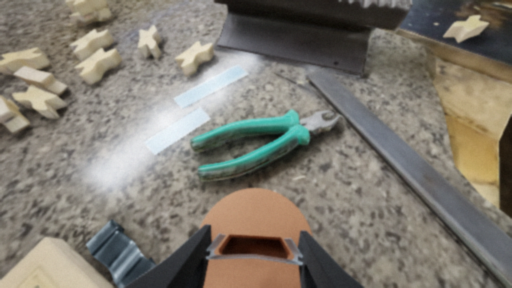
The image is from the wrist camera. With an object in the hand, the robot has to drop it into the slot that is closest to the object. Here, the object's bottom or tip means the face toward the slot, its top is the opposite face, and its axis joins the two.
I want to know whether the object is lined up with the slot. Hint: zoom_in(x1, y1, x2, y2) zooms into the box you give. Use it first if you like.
zoom_in(180, 128, 340, 288)
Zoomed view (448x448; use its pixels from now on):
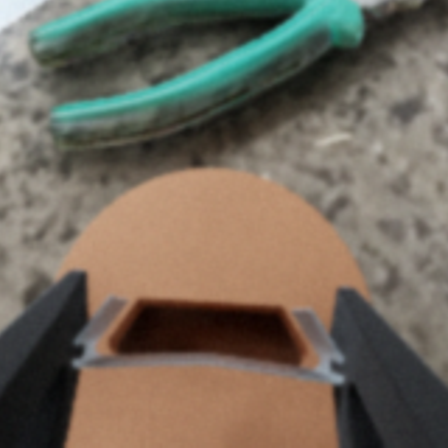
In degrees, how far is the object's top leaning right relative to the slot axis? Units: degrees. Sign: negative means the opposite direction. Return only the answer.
1
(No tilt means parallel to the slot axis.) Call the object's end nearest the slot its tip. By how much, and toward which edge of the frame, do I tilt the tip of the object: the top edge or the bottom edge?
6° toward the bottom edge
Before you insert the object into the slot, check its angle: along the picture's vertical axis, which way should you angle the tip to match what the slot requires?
Down
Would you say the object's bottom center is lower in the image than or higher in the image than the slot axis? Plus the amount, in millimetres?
lower, 2.6 mm
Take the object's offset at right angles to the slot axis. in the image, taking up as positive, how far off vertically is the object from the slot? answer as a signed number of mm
-2.6 mm
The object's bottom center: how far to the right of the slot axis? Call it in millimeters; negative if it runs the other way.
0.4
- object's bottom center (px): (208, 334)
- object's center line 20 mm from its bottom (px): (208, 337)
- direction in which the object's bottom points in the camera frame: [-0.01, 0.43, 0.90]
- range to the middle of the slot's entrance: 15.7 cm
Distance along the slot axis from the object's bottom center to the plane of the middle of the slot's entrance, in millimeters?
Hard to tell when looking along the axis: roughly 23 to 39 mm. A look from the side would settle it.
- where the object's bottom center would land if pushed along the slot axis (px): (210, 342)
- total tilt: 6 degrees
